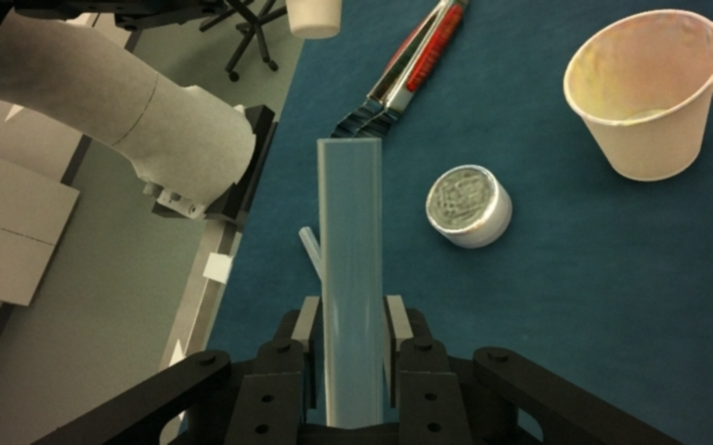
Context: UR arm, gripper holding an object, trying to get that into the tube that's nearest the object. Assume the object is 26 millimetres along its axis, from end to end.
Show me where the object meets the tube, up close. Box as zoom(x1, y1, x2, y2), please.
zoom(220, 0, 410, 190)
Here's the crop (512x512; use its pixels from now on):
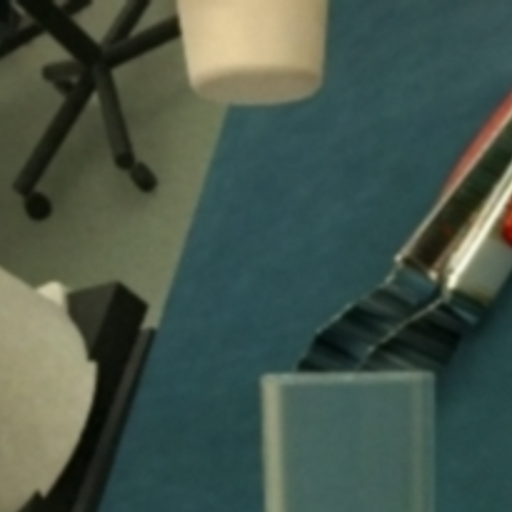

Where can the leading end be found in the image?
(256,90)

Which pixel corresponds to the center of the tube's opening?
(347,372)

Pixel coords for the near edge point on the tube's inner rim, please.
(350,372)

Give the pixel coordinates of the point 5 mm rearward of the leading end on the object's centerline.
(254,44)

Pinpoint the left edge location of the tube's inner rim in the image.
(269,374)

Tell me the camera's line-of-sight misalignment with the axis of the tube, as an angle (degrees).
90°

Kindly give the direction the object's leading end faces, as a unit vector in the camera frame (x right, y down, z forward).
[0.03, 0.98, 0.19]

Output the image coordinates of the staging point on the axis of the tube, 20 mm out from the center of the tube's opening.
(344,199)

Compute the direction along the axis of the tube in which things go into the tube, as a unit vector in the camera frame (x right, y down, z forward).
[0.02, 0.98, 0.19]

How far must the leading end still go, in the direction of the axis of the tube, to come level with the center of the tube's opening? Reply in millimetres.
32.3 mm

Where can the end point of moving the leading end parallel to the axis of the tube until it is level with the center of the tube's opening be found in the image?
(266,374)

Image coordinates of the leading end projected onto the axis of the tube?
(342,88)
